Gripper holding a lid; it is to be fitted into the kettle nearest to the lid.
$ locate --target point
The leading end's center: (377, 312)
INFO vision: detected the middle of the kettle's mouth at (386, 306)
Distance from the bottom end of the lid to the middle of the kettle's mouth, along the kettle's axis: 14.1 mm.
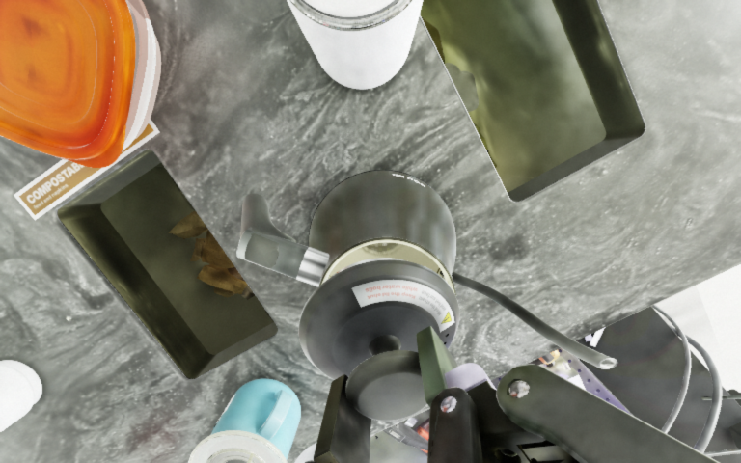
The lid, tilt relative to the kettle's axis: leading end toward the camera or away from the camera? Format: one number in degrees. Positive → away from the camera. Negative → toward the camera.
-16
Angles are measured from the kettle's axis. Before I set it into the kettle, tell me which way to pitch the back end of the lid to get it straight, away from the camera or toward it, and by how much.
Toward the camera by 16°
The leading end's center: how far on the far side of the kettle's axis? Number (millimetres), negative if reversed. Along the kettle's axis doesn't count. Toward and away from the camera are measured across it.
-3.7
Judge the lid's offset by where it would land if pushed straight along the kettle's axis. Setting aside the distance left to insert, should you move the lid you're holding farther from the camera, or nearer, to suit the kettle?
Farther
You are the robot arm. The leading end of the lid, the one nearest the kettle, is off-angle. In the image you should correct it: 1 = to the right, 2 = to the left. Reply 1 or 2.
1
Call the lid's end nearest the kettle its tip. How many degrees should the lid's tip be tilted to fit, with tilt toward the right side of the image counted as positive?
8°
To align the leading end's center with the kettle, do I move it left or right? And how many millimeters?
right, 5.1 mm
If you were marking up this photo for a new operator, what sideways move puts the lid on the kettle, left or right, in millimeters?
Right, 5.1 mm
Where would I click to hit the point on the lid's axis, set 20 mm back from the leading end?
(383, 341)
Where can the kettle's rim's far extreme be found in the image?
(388, 363)
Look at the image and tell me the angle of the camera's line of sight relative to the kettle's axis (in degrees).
26°
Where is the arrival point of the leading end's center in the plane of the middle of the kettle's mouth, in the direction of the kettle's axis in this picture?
(377, 300)
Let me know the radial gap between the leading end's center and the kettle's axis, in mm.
6.3 mm
